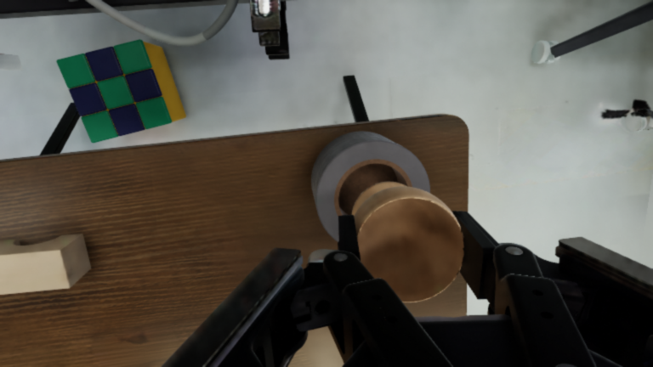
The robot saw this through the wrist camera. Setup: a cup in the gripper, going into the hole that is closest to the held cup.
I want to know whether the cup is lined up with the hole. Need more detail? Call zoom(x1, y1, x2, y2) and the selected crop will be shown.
zoom(290, 90, 500, 300)
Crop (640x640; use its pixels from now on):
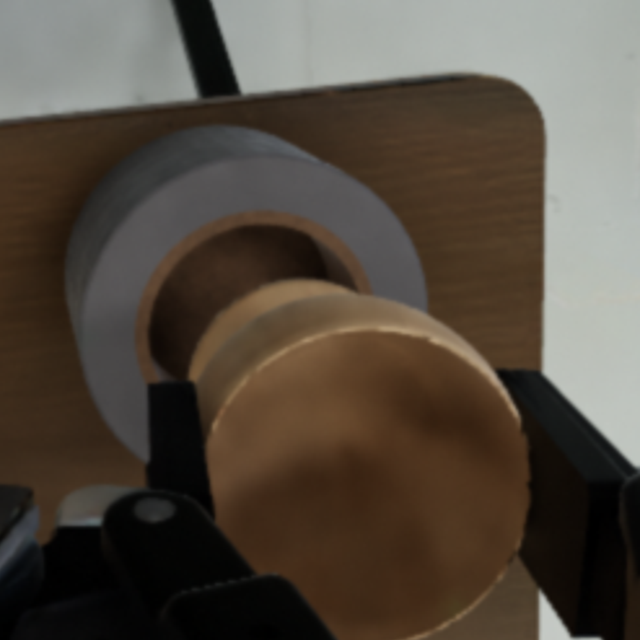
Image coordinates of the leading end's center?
(297, 387)
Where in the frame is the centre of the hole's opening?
(256, 331)
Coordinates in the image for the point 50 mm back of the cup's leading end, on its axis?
(353, 472)
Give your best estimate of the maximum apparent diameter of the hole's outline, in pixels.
219 px
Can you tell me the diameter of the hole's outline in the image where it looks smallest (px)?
203 px
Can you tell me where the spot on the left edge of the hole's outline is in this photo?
(148, 334)
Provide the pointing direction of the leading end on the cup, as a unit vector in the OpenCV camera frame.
[0.01, -0.15, 0.99]
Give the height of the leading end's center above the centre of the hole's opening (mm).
34.3 mm
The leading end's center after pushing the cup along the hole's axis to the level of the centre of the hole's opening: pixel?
(255, 331)
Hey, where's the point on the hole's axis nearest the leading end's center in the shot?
(299, 386)
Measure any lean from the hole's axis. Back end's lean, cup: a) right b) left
b
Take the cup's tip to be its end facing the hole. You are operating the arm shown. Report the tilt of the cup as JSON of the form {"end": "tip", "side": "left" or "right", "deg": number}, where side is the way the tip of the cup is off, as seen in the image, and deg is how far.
{"end": "tip", "side": "right", "deg": 7}
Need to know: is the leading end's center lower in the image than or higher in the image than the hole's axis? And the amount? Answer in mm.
Lower, 0.1 mm
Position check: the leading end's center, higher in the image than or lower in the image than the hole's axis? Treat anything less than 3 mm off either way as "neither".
neither
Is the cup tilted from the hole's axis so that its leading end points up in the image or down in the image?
Down
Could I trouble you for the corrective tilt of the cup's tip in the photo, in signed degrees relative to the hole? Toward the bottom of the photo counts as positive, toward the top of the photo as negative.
-7°
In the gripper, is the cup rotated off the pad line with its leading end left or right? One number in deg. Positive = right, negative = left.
0
